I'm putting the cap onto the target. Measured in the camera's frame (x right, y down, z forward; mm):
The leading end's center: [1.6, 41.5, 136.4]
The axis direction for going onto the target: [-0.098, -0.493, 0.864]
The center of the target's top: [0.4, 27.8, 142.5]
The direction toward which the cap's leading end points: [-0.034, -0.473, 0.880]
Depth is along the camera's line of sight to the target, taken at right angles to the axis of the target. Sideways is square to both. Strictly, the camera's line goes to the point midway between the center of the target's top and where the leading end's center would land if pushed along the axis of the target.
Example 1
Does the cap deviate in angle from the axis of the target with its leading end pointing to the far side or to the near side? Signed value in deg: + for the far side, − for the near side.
2
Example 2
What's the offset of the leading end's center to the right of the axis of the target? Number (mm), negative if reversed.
-1.0
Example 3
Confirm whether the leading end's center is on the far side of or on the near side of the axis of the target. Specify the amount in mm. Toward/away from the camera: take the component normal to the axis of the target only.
far side, 8.8 mm
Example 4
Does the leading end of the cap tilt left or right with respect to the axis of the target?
right
